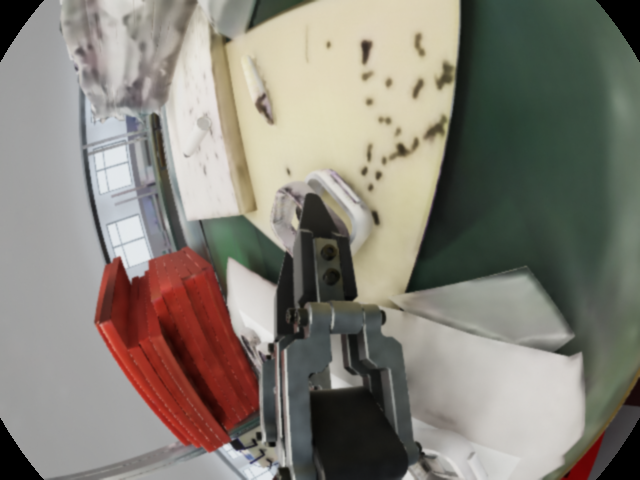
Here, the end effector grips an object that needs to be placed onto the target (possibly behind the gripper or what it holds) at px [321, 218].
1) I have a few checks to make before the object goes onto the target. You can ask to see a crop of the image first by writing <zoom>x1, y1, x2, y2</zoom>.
<zoom>260, 130, 430, 300</zoom>
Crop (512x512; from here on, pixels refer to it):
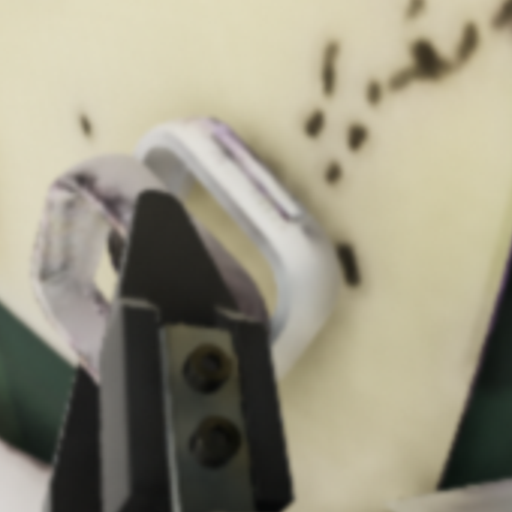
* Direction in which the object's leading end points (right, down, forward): [0.71, -0.41, 0.58]
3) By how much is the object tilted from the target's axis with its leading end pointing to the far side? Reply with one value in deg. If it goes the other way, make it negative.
+2
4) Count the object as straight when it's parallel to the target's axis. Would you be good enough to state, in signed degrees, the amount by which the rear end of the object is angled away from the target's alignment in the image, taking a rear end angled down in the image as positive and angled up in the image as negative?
+7°
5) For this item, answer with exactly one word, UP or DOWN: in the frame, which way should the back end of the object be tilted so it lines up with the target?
UP
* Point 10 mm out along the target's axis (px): x=144, y=281
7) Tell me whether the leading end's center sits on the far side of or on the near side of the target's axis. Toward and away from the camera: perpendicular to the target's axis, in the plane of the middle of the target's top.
Far side
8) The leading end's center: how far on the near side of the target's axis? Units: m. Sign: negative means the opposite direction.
-0.0043
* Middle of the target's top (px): x=186, y=267
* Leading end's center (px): x=158, y=290
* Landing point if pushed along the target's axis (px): x=178, y=283
